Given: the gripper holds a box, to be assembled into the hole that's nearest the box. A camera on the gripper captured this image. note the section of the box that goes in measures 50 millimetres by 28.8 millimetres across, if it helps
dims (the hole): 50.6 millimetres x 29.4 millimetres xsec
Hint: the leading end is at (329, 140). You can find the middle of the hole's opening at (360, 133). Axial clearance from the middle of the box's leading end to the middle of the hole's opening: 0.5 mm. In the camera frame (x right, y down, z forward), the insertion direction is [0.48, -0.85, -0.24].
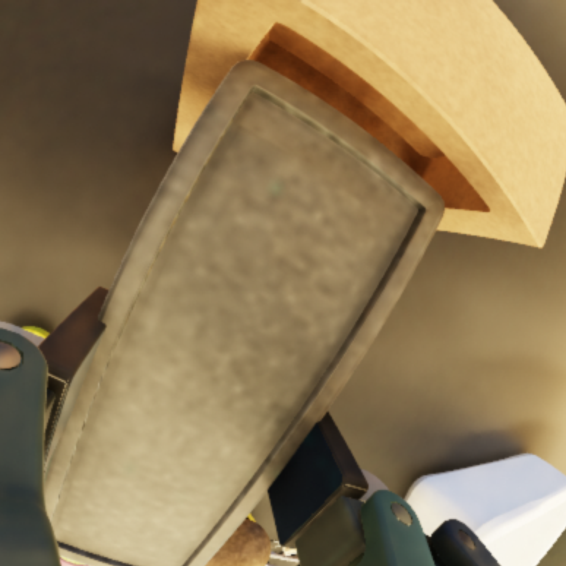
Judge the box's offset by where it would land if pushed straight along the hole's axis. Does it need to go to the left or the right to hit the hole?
right
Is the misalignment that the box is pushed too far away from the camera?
Yes
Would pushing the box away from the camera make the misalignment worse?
Yes
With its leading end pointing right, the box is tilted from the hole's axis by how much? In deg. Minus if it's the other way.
-0.6
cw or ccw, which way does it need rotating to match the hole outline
cw
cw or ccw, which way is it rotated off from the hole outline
ccw
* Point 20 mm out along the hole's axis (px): (313, 217)
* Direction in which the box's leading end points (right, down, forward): [0.47, -0.85, -0.24]
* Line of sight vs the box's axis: 65.3 degrees
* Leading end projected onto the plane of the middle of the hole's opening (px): (330, 138)
